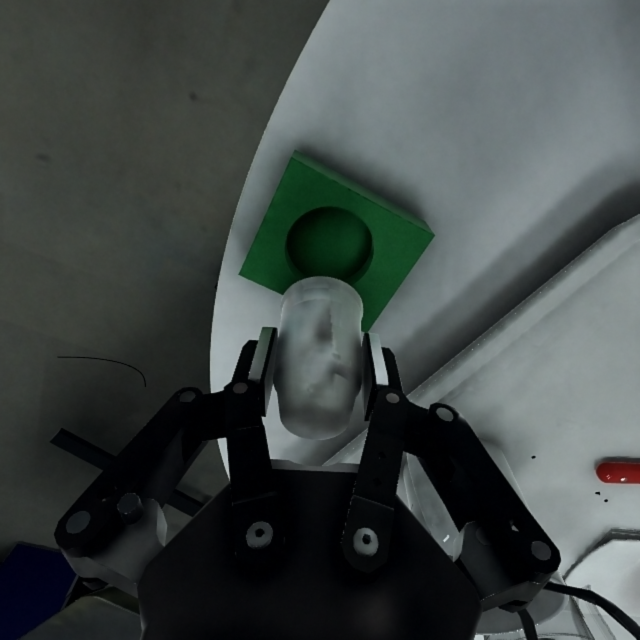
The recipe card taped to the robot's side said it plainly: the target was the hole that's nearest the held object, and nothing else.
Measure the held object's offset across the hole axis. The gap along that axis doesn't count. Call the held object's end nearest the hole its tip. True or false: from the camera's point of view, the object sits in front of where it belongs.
False

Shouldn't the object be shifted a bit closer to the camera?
Yes

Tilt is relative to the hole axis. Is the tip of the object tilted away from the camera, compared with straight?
No

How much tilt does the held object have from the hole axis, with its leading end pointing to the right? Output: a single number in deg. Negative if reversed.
1

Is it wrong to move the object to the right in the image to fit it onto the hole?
No

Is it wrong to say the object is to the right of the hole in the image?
Yes

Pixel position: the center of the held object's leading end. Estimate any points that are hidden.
(321, 308)

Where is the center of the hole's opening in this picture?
(329, 251)

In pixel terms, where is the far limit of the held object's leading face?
(321, 337)

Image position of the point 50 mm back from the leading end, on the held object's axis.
(317, 383)

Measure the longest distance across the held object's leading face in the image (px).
82 px

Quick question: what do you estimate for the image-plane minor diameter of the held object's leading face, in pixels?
61 px

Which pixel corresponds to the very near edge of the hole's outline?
(329, 206)

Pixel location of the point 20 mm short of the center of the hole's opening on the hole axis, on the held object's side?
(329, 266)

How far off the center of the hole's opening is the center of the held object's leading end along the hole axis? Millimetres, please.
9 mm

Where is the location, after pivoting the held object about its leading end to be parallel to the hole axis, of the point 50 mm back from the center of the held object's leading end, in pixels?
(320, 366)

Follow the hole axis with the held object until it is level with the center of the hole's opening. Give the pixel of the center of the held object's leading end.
(321, 299)
